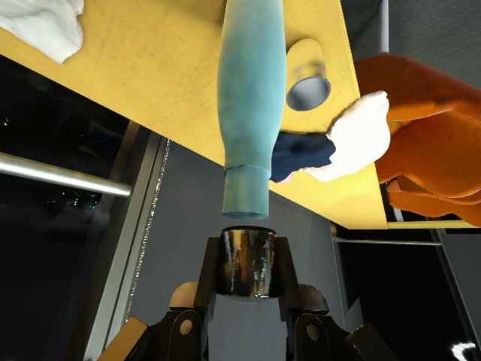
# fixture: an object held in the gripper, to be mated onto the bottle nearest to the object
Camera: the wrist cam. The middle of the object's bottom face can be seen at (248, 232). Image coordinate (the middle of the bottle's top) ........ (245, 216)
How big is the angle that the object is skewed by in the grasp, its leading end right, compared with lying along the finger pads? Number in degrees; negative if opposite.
2

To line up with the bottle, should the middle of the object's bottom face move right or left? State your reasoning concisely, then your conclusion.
Leading end at (248, 232), bottle at (245, 216)
Gap along the axis ≈ 10.6 mm
Pushed straight on, it lands at (249, 216)
Its miss has a component of 4.0 px right
Scale that way ≈ 1.45 px/mm
Offset = 4.0 / 1.45 = 2.8 mm
Final answer: Left

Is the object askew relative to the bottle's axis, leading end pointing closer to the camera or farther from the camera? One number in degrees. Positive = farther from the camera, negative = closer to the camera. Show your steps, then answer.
If it were straight, the object would be seen about 87° from end-on
It's seen about 76° from end-on
Its tail end leans 87 - 76 = 11° closer to the camera, so its leading end points farther from the camera
Final answer: 11
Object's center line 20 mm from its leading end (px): (247, 266)
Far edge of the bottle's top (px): (245, 219)
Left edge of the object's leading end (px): (221, 231)
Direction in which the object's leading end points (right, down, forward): [0.06, -0.85, 0.52]
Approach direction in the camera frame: [0.05, -0.93, 0.36]
